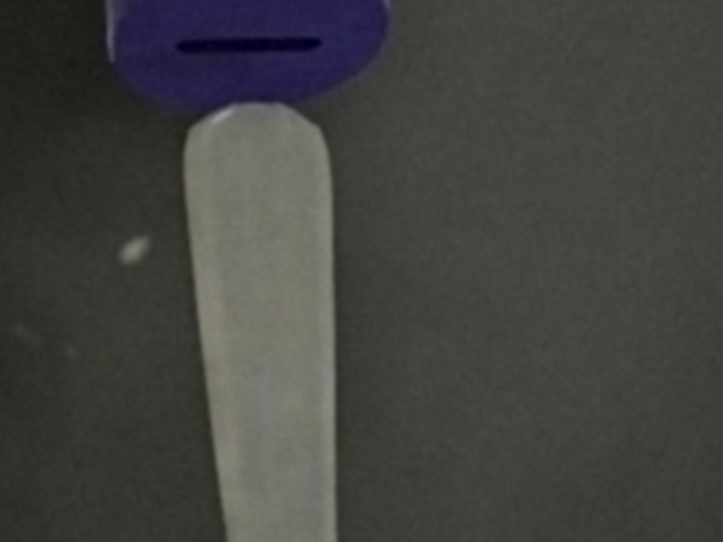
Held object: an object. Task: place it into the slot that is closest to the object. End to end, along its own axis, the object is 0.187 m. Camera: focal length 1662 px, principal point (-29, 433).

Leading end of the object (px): (253, 106)
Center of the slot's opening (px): (248, 45)
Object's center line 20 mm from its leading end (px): (263, 271)
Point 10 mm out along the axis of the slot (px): (254, 124)
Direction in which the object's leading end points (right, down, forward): [0.00, -0.95, 0.31]
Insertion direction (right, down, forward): [-0.02, -0.95, 0.31]
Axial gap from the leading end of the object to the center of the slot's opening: 8.0 mm
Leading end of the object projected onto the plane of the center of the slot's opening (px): (248, 42)
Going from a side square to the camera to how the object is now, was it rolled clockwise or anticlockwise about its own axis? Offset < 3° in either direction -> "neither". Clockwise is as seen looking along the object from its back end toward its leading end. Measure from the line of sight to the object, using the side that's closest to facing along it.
Clockwise
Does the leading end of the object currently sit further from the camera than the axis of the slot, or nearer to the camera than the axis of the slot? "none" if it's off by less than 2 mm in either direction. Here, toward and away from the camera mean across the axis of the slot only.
none
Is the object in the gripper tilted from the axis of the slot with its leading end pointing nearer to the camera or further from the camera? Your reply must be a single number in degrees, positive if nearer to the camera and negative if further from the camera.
-1
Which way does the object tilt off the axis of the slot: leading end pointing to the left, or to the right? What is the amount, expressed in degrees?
1° right
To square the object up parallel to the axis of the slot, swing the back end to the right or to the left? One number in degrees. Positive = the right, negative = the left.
1
